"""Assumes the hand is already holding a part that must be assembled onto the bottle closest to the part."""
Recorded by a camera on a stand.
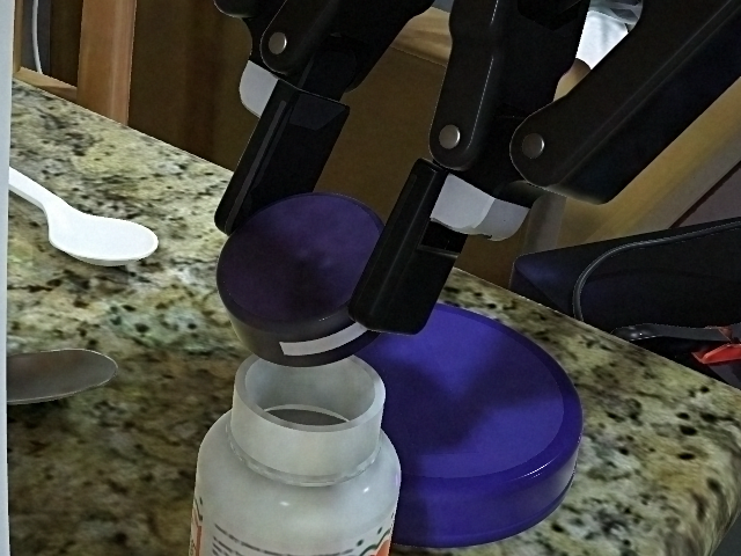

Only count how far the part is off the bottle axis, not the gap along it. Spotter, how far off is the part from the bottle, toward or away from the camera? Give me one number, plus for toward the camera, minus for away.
+1.5 mm
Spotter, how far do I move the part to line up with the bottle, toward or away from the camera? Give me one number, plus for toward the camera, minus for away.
-1.5 mm
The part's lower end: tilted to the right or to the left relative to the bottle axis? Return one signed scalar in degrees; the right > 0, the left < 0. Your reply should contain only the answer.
+17
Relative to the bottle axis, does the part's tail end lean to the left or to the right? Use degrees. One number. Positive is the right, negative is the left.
-17
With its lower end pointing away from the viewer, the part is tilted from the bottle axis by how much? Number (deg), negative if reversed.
+20
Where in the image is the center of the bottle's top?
x=310, y=385
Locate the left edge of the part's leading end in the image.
x=231, y=302
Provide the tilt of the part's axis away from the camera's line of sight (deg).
41°
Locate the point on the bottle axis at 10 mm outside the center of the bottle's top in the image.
x=315, y=350
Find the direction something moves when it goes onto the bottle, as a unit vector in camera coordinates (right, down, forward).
[-0.13, 0.85, 0.51]
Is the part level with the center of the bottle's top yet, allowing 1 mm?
no
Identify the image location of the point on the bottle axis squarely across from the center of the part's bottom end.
x=322, y=294
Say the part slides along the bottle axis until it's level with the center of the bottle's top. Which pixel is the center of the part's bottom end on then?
x=304, y=388
